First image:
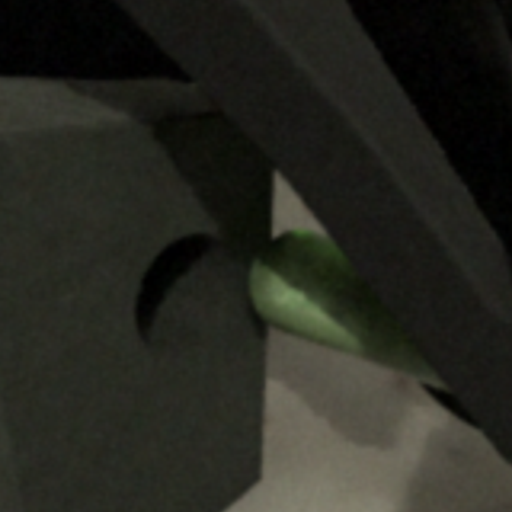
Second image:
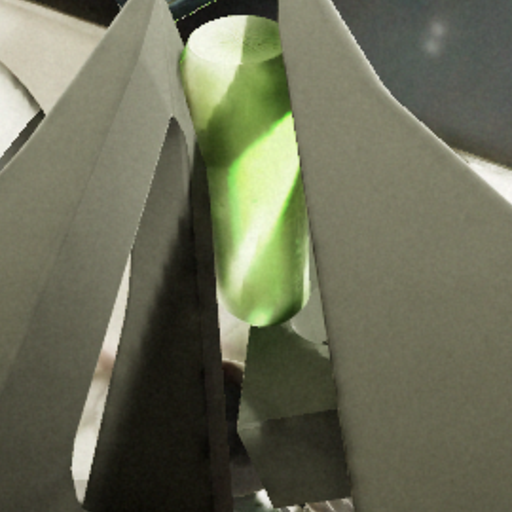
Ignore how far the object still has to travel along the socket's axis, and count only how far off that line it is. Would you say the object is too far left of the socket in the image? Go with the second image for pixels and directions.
Yes
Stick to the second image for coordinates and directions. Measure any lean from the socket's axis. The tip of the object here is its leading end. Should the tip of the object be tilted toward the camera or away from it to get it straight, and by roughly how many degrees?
Toward the camera, 14°
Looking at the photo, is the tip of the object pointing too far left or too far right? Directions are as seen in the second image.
It's pointing too far left.
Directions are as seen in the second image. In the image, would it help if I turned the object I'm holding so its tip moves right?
Yes
